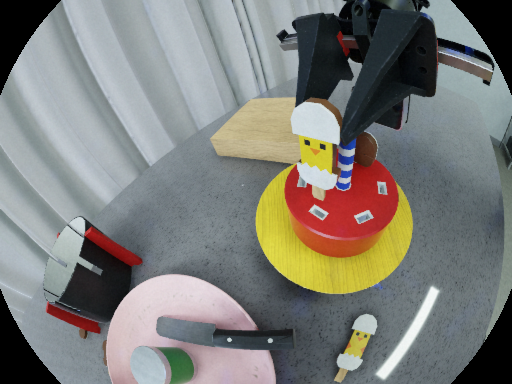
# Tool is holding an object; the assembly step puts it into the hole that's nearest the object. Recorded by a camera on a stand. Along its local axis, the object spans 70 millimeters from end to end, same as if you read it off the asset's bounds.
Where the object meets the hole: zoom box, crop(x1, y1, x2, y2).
crop(270, 140, 370, 240)
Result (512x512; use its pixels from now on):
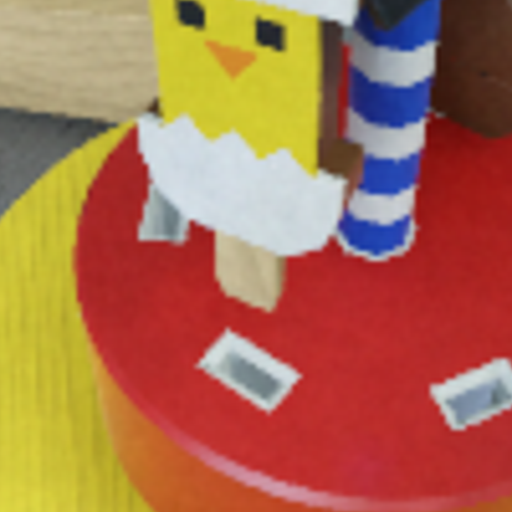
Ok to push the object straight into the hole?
Not yet. Twist the object 9 deg clockwise, as seen from its rear end. Then guide it straight in.
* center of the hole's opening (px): [248, 369]
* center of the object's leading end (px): [249, 299]
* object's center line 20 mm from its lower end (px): [250, 194]
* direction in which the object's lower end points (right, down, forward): [0.24, 0.66, 0.71]
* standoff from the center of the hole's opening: 17.6 mm
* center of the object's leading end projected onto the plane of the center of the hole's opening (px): [248, 371]
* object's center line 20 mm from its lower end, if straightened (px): [248, 197]
